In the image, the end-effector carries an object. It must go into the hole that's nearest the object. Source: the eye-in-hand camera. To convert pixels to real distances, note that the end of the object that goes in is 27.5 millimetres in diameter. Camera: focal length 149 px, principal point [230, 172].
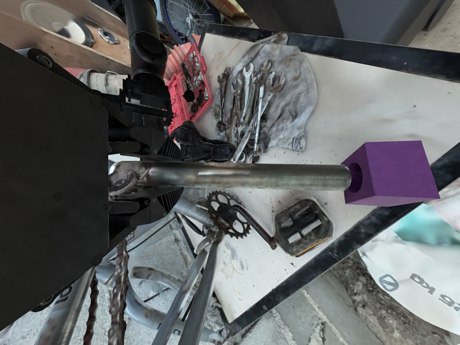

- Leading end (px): [341, 177]
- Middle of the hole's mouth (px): [353, 177]
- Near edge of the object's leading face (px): [351, 178]
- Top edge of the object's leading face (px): [341, 164]
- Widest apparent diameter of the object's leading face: 26 px
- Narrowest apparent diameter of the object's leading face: 18 px
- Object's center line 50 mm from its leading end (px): [292, 176]
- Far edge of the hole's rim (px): [346, 177]
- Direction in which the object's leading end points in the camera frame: [1.00, 0.02, -0.07]
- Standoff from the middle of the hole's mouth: 11.1 mm
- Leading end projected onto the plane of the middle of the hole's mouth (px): [354, 178]
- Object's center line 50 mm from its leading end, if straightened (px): [290, 176]

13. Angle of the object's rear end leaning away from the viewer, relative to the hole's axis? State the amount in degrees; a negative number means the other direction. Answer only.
-11.5

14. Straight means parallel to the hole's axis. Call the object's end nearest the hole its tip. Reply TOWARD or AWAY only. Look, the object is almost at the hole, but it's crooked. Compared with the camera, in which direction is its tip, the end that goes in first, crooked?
AWAY
